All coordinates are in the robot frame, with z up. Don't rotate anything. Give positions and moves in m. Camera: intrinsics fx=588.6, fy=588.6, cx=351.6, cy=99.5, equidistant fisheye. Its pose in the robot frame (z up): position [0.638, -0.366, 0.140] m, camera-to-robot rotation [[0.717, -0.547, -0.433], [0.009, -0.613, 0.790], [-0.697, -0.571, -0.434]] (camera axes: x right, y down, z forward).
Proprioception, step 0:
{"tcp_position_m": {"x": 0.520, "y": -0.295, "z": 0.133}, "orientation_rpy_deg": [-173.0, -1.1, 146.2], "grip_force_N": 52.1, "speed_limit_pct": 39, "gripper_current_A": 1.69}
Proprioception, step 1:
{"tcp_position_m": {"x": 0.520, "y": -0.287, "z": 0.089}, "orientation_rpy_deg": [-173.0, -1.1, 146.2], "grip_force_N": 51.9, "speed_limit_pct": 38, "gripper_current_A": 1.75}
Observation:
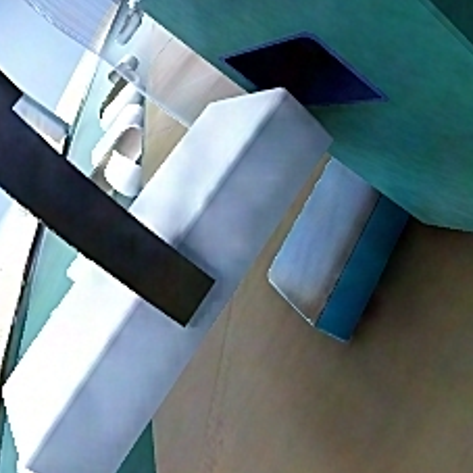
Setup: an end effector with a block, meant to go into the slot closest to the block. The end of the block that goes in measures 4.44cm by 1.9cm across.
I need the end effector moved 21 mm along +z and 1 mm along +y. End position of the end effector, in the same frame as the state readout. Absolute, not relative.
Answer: {"x": 0.520, "y": -0.286, "z": 0.110}
